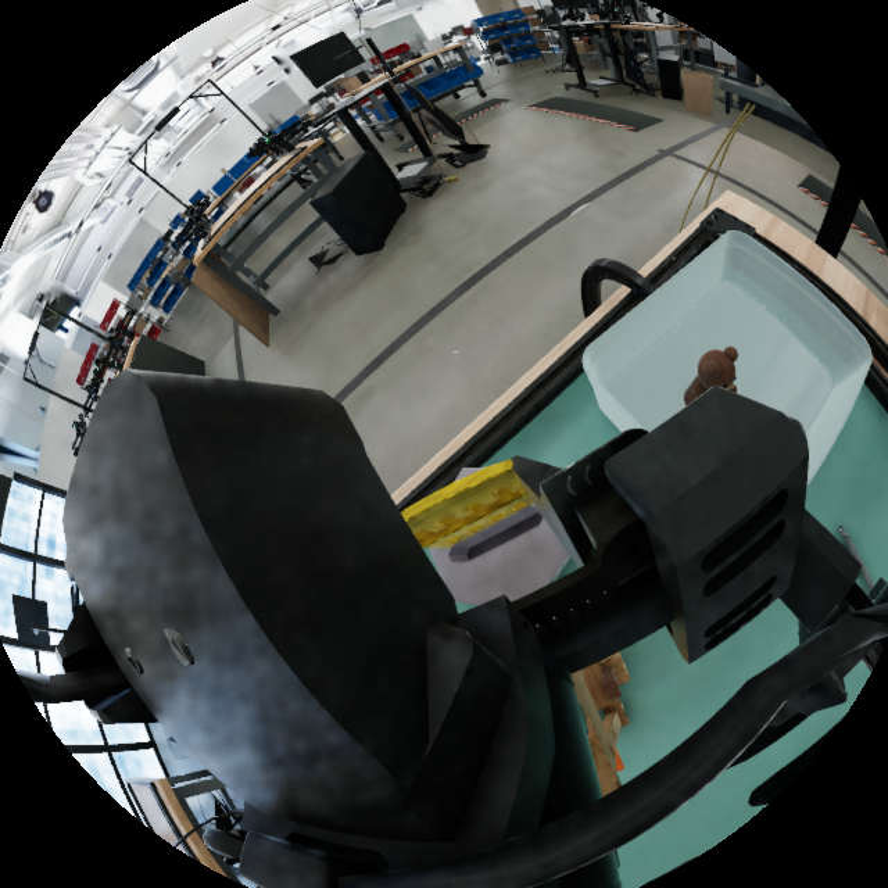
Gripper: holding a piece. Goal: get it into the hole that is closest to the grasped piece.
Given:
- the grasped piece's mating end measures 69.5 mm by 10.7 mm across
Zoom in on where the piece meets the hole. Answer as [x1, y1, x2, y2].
[370, 430, 560, 620]
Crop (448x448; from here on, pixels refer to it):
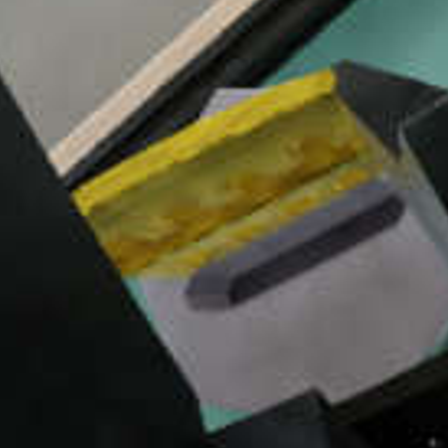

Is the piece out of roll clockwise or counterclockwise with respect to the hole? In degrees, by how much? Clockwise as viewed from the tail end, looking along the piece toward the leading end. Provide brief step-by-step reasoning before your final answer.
Across its leading end, its midline runs from (179, 270) to (393, 158)
Matched to the hole, that would run from (179, 270) to (393, 159)
So it's rolled about 0°
So: 0 degrees

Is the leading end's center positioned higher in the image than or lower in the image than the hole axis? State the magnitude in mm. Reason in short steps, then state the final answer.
Leading end at (284, 217), hole at (292, 250)
Gap along the axis ≈ 15.3 mm
Pushed straight in, it lands at (298, 222)
Its miss has a component of 28.2 px toward the top of the picture
Scale that way ≈ 3.39 px/mm
Offset = 28.2 / 3.39 = 8.3 mm
So: Higher, 8.3 mm

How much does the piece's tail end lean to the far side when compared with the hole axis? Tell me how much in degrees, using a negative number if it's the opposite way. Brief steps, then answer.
If it were straight, the piece would be seen about 17° from end-on
It's seen about 16° from end-on
Its tail end leans 17 - 16 = 1° to the near side, so its leading end points to the far side
So: -1

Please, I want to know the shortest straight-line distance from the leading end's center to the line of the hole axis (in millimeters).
8.3 mm
